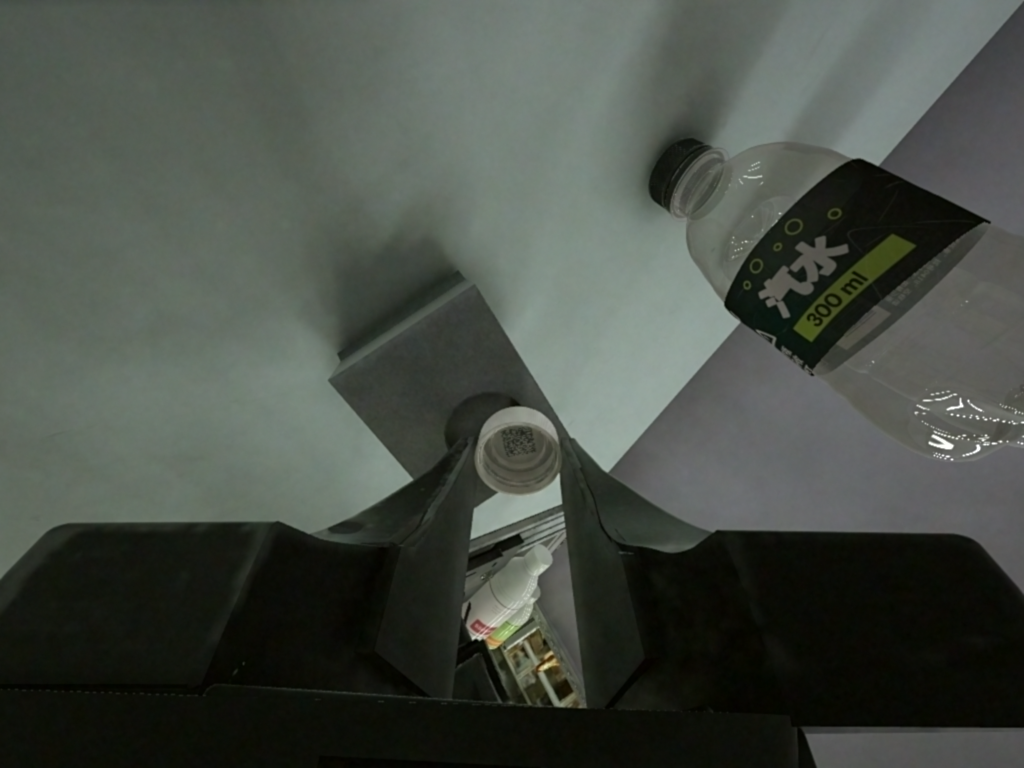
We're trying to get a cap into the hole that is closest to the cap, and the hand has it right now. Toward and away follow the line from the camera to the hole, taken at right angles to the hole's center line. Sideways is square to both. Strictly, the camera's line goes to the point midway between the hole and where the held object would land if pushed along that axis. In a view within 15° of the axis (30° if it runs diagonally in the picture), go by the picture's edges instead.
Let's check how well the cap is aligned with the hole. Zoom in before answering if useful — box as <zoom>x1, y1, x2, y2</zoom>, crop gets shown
<zoom>350, 280, 600, 530</zoom>
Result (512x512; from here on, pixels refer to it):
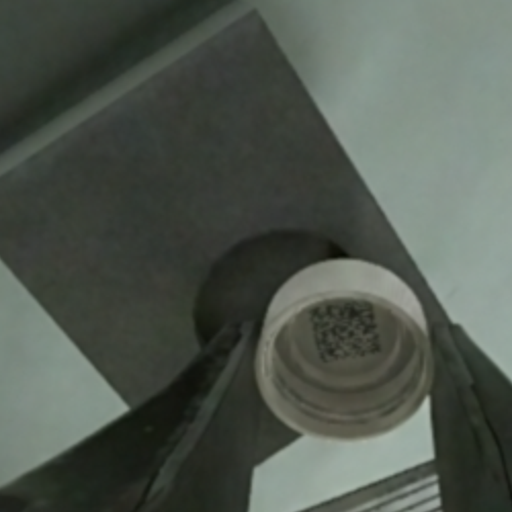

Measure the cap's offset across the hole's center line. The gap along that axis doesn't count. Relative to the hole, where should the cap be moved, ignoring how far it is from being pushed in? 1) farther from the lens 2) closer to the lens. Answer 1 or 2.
2

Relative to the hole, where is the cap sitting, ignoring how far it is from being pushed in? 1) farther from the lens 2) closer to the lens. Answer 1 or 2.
1
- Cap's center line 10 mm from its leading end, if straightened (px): [359, 352]
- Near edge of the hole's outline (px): [245, 238]
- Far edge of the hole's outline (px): [316, 380]

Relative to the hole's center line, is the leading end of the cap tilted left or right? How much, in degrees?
Right, 15 degrees
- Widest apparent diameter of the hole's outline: 177 px
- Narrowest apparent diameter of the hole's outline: 158 px
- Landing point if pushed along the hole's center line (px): [334, 308]
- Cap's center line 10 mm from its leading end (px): [344, 357]

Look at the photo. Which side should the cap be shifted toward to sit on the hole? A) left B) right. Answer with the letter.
A

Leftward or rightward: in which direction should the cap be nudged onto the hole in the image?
Leftward
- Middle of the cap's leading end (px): [345, 328]
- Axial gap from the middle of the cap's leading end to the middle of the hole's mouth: 9 mm
